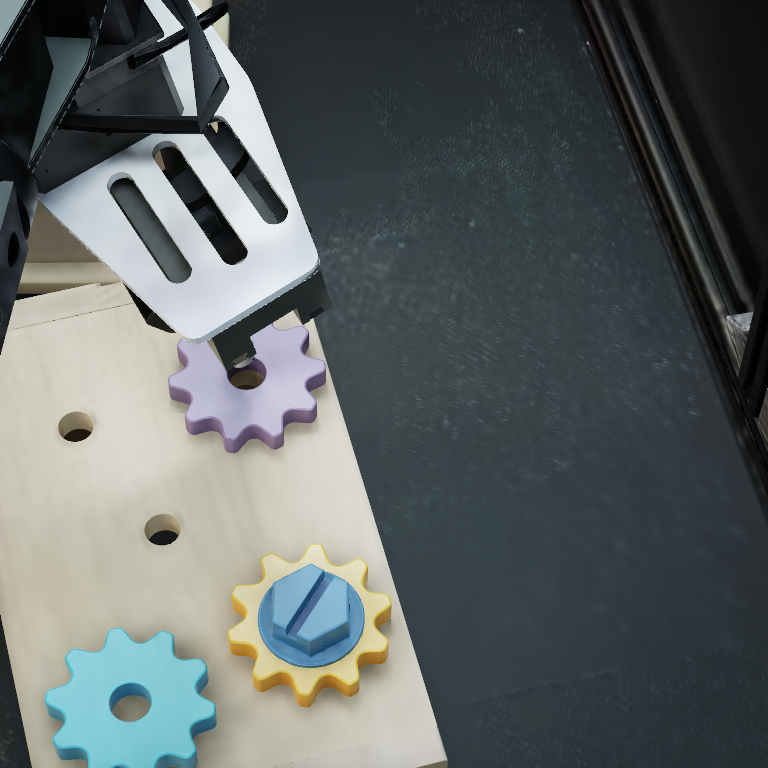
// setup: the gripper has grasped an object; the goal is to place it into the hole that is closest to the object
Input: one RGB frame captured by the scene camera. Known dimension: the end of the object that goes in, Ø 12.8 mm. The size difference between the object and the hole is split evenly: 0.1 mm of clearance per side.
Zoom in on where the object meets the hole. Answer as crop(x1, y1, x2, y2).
crop(190, 300, 290, 400)
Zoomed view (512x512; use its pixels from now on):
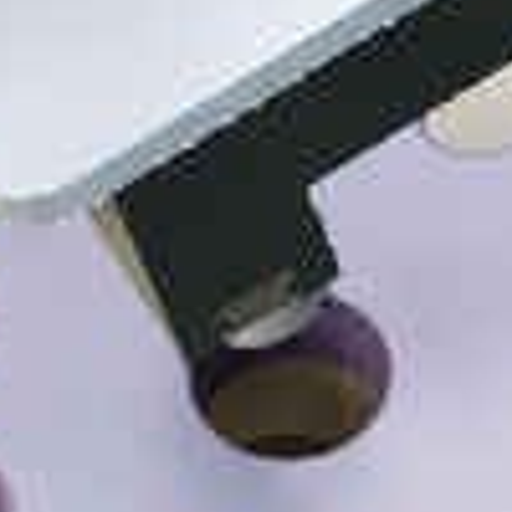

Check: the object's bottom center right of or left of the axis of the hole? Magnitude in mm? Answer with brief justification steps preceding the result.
Bottom at [254, 270], hole at [290, 373]
Gap along the axis ≈ 7.2 mm
Pushed straight in, it lands at [259, 328]
Its miss has a component of 27.4 px left
Scale that way ≈ 15.12 px/mm
Offset = 27.4 / 15.12 = 1.8 mm
=> left, 1.8 mm

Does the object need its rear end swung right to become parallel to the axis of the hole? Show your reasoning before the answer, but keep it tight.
Bottom at [254, 270]
10 mm back along its center line: [227, 201]
If it were straight, that would be at [247, 186]
The difference has a component of 21.3 px left
At about 15.38 px/mm, that's 21.3 / 15.38 = 1.4 mm
Its rear end leans asin(1.4 / 10) = 8° that way, so its bottom points right
=> yes

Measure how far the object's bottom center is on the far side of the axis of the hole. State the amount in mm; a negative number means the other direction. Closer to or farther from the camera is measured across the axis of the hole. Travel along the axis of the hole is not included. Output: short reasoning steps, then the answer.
Bottom at [254, 270], hole at [290, 373]
Gap along the axis ≈ 7.2 mm
Pushed straight in, it lands at [259, 328]
Its miss has a component of 47.1 px farther from the camera
Scale that way ≈ 12.73 px/mm
Offset = 47.1 / 12.73 = 3.7 mm
=> 3.7
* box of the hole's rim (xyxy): [192, 290, 389, 457]
